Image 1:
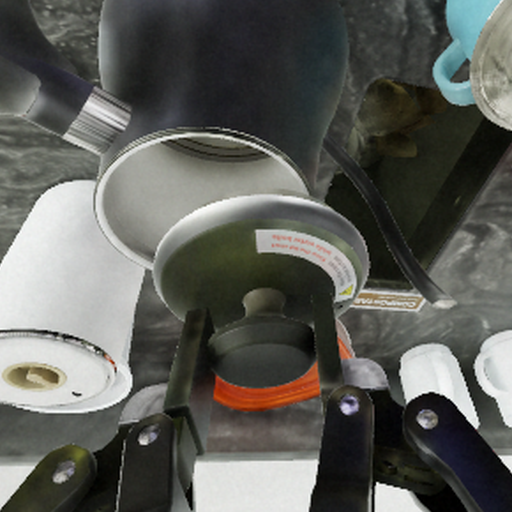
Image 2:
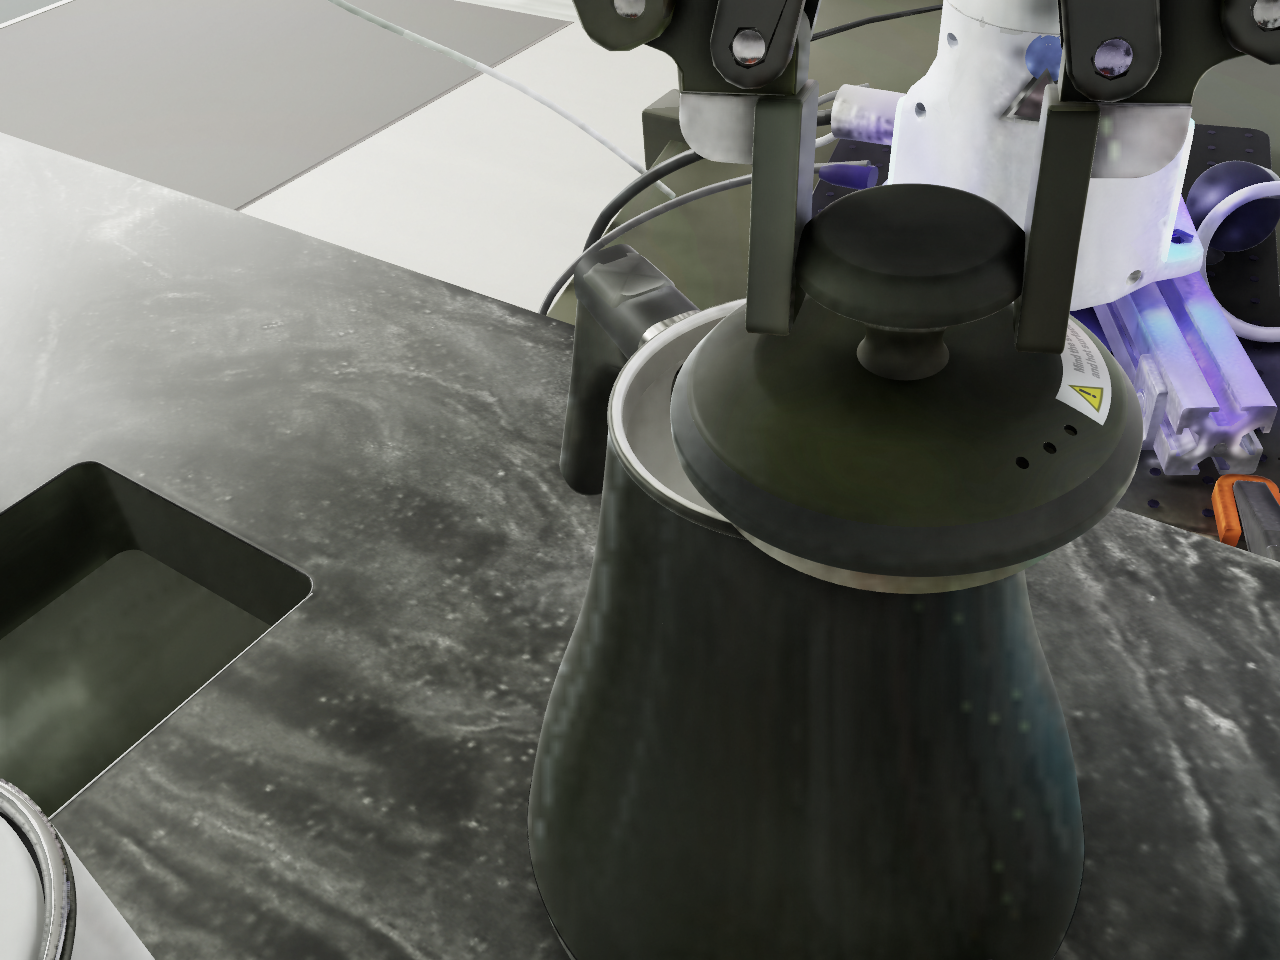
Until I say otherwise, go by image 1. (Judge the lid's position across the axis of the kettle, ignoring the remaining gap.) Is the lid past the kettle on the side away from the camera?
Yes
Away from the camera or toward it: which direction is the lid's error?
Away from the camera.
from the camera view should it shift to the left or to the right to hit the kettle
to the left
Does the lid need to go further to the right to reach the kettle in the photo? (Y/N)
N
